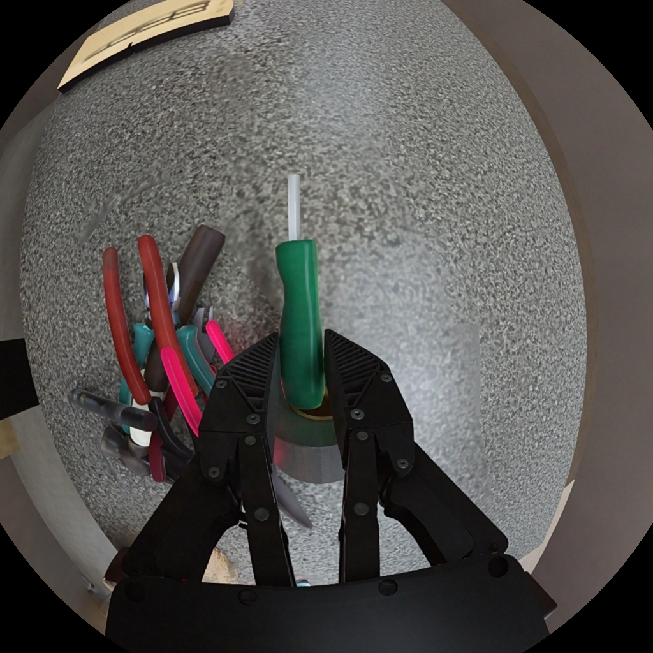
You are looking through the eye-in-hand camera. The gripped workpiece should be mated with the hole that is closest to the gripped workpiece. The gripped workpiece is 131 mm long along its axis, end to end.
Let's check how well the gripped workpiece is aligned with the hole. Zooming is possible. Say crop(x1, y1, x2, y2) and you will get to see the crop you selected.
crop(160, 200, 420, 460)
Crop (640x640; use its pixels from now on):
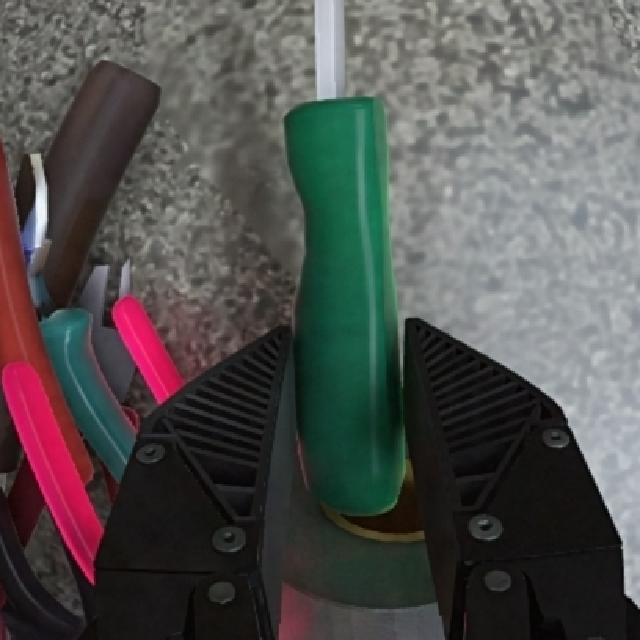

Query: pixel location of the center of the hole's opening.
(389, 496)

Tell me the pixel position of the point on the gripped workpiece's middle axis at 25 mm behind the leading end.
(354, 412)

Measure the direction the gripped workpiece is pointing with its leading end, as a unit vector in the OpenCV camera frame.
[0.04, 0.97, 0.25]

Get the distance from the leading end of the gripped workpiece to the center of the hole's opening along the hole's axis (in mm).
2

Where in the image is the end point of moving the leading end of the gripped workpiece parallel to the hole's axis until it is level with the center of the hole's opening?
(362, 510)

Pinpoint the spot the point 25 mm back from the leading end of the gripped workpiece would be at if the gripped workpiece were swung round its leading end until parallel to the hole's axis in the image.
(356, 423)

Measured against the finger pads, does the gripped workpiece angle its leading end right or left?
right

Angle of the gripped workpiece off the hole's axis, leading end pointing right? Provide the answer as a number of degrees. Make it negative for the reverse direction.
1

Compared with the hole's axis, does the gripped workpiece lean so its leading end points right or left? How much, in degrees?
1° right

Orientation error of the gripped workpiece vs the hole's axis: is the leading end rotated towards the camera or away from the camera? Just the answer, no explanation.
towards

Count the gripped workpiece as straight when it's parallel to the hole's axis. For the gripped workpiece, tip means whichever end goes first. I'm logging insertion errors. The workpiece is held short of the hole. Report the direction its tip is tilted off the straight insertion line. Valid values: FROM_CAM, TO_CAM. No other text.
TO_CAM

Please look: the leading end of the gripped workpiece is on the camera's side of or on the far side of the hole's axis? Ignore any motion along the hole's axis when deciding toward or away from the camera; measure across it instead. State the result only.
camera's side

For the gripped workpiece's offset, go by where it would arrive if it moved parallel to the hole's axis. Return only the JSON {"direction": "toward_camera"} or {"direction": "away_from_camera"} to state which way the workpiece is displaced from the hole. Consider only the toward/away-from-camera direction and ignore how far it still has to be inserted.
{"direction": "toward_camera"}
